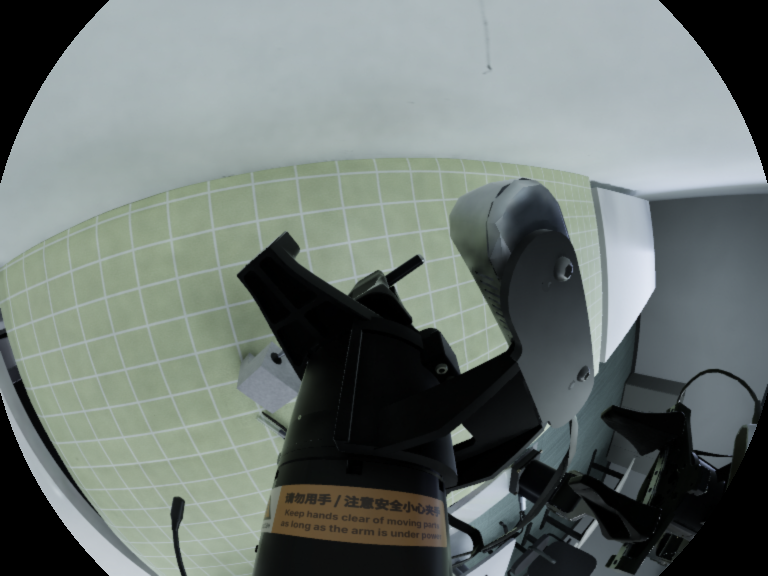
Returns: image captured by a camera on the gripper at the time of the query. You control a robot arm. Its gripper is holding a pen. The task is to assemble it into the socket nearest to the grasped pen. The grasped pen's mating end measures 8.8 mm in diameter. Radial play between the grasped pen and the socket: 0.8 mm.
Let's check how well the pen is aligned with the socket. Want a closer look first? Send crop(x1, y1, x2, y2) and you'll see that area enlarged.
crop(220, 290, 320, 390)
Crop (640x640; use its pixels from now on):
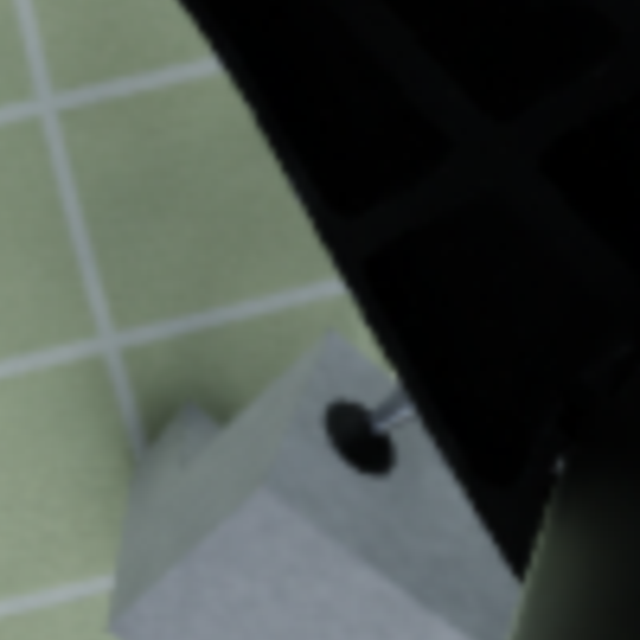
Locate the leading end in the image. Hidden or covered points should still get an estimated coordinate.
x=376, y=424
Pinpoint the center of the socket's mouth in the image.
x=360, y=438
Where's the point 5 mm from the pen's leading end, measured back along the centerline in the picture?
x=404, y=405
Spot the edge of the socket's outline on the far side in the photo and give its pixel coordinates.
x=378, y=422
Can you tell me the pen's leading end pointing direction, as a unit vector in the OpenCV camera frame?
[-0.82, 0.56, 0.07]
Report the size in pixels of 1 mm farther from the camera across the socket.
4.8
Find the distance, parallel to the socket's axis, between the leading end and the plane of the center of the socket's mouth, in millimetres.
3.6 mm
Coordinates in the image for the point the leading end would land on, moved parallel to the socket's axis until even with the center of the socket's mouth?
x=359, y=439
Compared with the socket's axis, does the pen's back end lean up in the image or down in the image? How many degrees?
Hard to tell from this view: somewhere between 2.0° up and 27.0° down. A closer look or another angle would help.
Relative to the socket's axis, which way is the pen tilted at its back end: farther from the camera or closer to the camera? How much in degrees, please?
Can't tell exactly from this view: probably between 4.0° closer and 25.0° farther. I'd look again from closer, or from another side.
